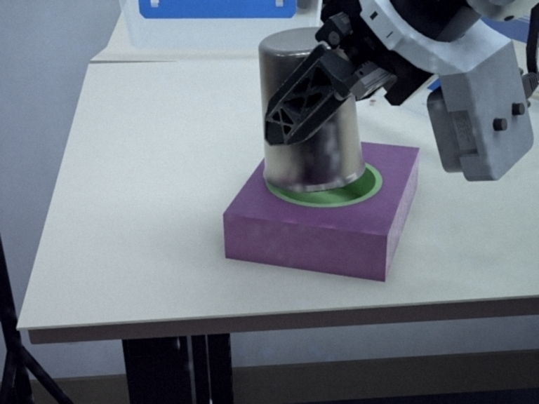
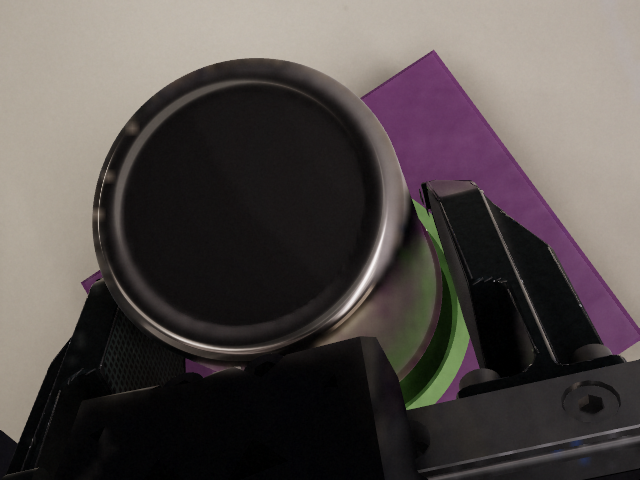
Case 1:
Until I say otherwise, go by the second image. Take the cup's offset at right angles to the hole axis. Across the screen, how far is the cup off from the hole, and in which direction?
3.5 mm to the left
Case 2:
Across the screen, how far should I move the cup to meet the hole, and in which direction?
3.5 mm to the right
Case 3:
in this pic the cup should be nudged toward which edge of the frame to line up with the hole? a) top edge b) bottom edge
b
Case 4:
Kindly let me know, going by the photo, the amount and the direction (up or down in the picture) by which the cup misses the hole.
Up, 4.3 mm
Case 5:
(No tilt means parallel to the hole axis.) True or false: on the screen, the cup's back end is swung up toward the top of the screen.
True
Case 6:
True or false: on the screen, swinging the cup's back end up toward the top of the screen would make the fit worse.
True
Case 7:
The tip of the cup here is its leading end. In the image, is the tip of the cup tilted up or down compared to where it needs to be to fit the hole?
down
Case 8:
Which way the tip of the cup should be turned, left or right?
It should be turned to the left.
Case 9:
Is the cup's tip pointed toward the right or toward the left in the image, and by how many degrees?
Toward the right, 3°
